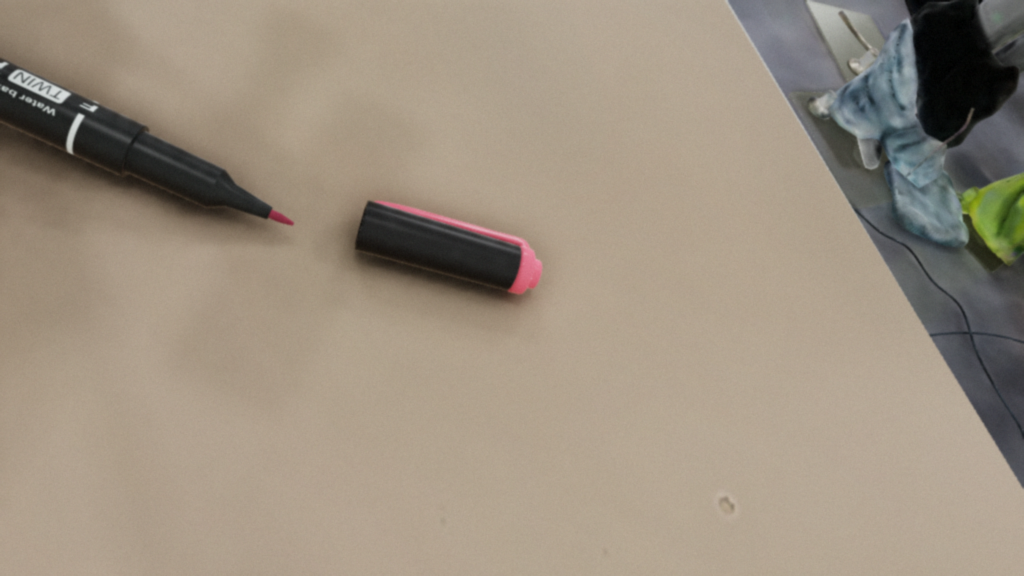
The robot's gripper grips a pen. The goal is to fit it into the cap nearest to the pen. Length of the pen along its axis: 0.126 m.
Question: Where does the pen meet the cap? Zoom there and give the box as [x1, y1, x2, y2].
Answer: [110, 70, 440, 400]
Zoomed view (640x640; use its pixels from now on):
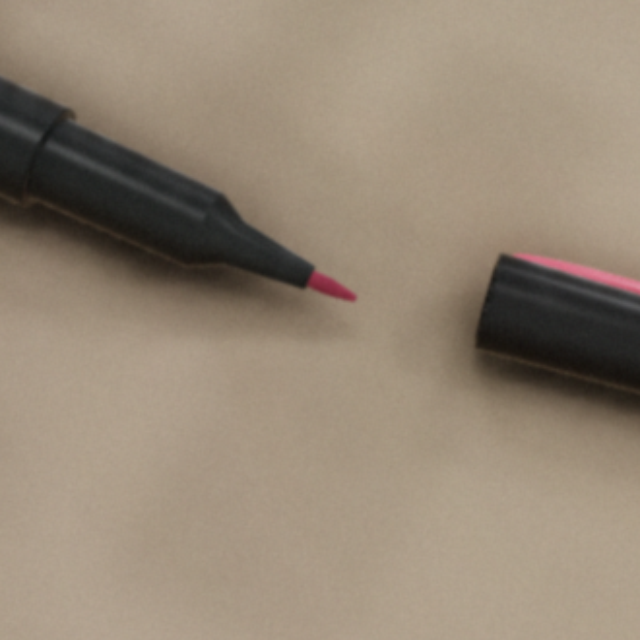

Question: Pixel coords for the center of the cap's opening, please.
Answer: x=486, y=300

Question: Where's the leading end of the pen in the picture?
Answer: x=356, y=299

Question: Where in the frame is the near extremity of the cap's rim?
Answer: x=488, y=300

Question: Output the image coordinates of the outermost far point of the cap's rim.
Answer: x=484, y=300

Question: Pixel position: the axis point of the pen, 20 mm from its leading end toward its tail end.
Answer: x=164, y=211

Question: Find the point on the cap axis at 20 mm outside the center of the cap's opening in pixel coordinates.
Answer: x=290, y=244

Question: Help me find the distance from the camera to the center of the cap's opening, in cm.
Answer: 14.4 cm

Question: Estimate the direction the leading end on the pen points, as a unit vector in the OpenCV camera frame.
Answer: [0.87, 0.41, 0.28]

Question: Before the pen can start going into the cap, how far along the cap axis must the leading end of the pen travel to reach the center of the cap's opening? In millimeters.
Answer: 12.5 mm

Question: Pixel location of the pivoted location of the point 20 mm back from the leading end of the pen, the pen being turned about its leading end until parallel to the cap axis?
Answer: x=152, y=242

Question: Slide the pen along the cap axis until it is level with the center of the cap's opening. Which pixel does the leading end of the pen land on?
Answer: x=476, y=332

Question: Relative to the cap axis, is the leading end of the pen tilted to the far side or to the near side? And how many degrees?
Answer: far side, 0.9°

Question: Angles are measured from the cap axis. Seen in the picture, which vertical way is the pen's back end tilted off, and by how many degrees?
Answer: Up, 9.6°

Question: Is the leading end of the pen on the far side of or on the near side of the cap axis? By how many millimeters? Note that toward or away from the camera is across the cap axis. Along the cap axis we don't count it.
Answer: Hard to tell from this view: probably between 13.0 mm to the near side and 8.0 mm to the far side. I'd look again from closer, or from another side.
